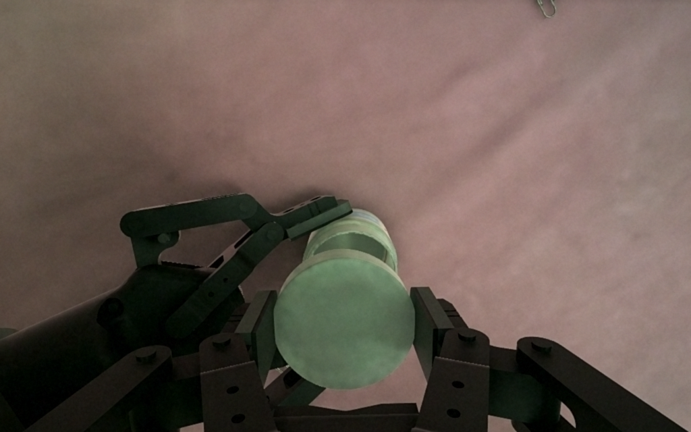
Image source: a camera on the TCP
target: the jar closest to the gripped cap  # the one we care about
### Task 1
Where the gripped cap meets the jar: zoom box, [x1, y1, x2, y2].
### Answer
[220, 180, 440, 400]
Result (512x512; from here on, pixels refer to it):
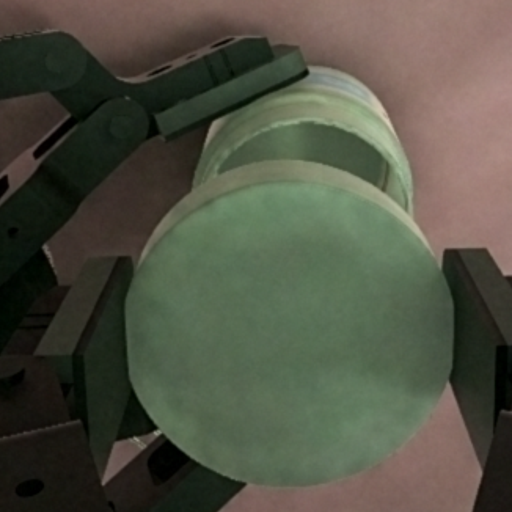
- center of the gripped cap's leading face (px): [287, 305]
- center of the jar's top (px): [302, 221]
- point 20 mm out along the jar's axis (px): [305, 261]
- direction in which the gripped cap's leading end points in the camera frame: [0.00, -0.21, 0.98]
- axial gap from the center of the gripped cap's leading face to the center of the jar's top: 29 mm
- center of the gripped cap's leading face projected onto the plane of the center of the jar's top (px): [286, 240]
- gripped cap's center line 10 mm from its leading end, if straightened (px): [287, 333]

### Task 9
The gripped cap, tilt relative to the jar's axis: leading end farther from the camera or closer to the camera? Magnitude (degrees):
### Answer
farther, 1°

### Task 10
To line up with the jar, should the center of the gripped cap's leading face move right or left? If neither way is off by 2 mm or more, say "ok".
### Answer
right

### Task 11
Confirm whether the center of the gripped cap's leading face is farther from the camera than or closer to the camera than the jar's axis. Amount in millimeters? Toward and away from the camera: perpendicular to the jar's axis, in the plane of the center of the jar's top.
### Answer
farther, 4 mm

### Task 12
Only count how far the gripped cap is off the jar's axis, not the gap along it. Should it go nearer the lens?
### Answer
Yes

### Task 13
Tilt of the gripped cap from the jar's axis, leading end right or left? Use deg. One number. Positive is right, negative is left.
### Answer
0

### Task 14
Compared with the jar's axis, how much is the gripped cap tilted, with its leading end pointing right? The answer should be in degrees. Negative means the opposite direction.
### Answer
0
